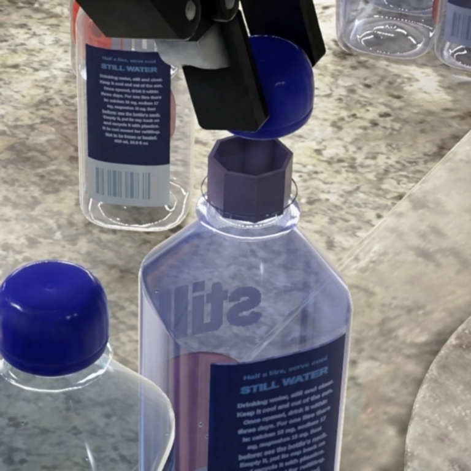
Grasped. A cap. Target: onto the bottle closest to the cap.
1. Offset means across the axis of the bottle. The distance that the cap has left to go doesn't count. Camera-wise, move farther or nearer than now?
Nearer

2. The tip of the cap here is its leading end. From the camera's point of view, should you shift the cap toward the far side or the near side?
The near side

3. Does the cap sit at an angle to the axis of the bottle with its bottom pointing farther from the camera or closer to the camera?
farther

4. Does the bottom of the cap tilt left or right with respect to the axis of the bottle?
right

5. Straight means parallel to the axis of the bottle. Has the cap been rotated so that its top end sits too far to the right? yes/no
no

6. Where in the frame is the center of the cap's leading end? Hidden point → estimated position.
[262, 111]

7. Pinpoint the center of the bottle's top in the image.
[250, 154]

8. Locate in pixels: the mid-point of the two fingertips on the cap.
[265, 92]

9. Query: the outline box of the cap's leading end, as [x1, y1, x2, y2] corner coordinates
[212, 82, 312, 141]

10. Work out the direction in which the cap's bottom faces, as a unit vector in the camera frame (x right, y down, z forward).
[0.02, 0.76, 0.65]

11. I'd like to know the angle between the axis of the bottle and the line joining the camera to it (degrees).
57

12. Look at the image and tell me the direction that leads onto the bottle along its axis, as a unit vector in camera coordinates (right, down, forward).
[-0.03, 0.81, 0.58]

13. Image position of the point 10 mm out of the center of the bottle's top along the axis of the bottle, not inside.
[251, 127]

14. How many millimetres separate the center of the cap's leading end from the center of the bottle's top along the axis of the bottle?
11.8 mm

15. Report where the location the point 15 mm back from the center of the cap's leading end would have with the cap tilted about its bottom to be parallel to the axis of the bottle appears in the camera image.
[264, 69]
